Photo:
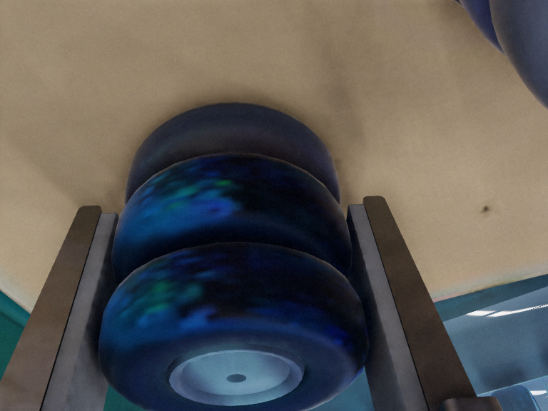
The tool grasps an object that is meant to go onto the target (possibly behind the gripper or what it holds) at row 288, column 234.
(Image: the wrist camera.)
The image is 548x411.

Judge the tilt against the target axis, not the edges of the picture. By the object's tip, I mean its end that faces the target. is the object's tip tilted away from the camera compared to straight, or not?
no

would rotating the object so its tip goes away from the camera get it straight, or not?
yes

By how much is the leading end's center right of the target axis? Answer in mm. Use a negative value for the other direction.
0.2

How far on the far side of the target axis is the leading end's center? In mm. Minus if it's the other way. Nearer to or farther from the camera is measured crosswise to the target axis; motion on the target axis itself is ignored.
1.5

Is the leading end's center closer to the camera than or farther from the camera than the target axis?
Farther

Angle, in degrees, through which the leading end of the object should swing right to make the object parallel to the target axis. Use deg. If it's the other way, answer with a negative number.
0

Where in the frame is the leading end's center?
(235, 305)

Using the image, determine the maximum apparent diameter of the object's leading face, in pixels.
233 px

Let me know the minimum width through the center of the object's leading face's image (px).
122 px

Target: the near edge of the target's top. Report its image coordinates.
(232, 210)

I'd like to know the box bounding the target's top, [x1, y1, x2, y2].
[121, 211, 343, 346]

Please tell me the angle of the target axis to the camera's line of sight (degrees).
54°

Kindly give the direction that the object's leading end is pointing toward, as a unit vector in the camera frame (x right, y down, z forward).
[-0.06, -0.75, 0.66]

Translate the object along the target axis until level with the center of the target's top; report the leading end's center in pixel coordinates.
(235, 293)

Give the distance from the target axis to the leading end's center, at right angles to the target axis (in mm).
1.6 mm
